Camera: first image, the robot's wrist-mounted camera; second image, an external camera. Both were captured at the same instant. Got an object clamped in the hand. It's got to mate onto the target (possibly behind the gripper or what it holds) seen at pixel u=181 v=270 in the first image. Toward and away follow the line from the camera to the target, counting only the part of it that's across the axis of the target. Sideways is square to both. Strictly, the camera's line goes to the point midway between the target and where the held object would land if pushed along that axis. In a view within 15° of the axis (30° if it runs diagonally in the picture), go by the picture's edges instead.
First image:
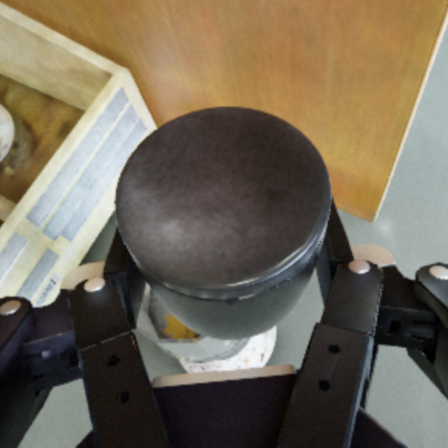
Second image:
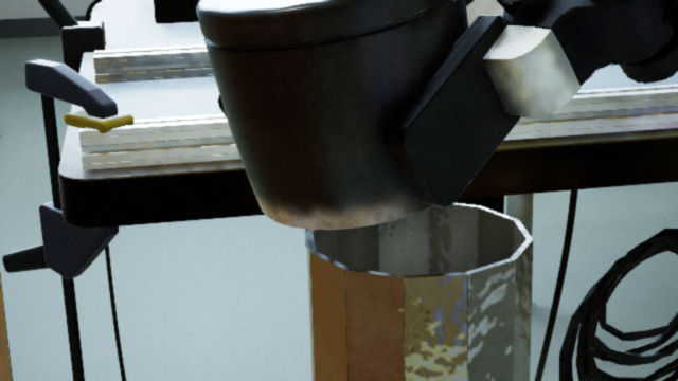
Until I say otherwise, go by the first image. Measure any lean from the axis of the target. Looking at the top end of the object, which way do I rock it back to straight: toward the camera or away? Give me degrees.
Toward the camera, 7.4°

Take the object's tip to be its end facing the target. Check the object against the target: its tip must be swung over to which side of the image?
Right

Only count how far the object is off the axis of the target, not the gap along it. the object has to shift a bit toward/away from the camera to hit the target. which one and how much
away, 10.5 mm

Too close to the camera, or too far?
Too close.

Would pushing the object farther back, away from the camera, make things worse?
No

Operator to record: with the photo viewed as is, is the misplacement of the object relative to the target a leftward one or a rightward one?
Rightward

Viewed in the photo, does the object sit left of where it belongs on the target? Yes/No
No

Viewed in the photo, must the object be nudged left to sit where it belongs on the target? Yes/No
Yes
